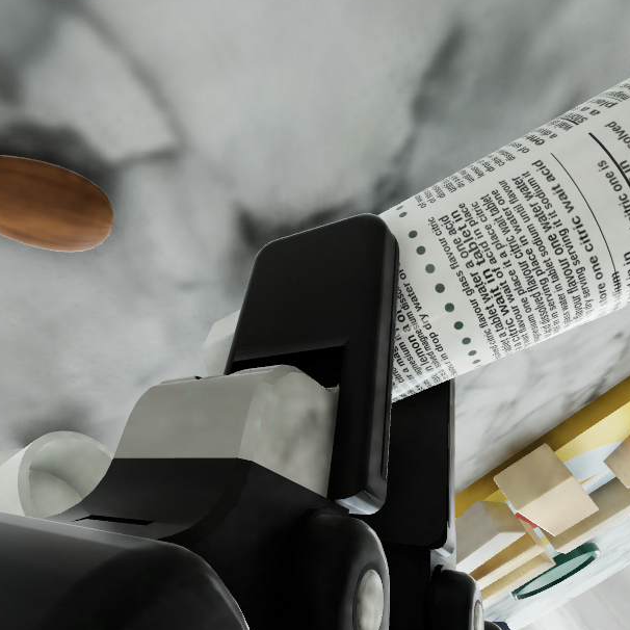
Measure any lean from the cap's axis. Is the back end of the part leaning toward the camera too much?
Yes
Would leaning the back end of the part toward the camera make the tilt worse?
Yes
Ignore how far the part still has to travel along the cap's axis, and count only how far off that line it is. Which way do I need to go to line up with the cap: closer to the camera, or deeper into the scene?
Closer to the camera.
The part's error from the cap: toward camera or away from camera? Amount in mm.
Away from camera, 1.5 mm.
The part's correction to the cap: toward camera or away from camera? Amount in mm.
Toward camera, 1.5 mm.
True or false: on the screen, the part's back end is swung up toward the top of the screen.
False
